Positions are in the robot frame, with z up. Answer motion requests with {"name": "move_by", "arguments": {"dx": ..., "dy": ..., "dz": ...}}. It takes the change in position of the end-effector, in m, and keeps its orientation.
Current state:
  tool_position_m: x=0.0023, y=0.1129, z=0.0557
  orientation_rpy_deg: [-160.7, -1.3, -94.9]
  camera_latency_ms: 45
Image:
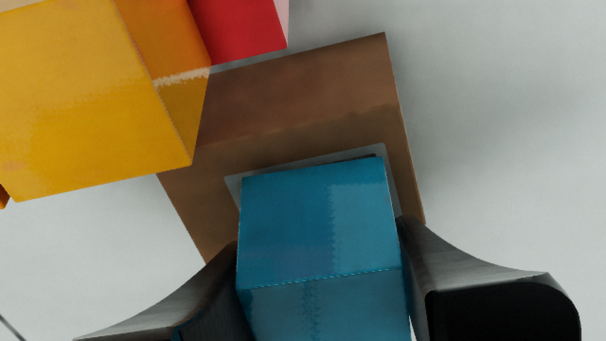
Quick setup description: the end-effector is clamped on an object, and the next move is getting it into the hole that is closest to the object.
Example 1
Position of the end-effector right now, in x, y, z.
x=0.0023, y=0.1129, z=0.0557
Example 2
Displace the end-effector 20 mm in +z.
{"name": "move_by", "arguments": {"dx": 0.0000, "dy": 0.0000, "dz": 0.0200}}
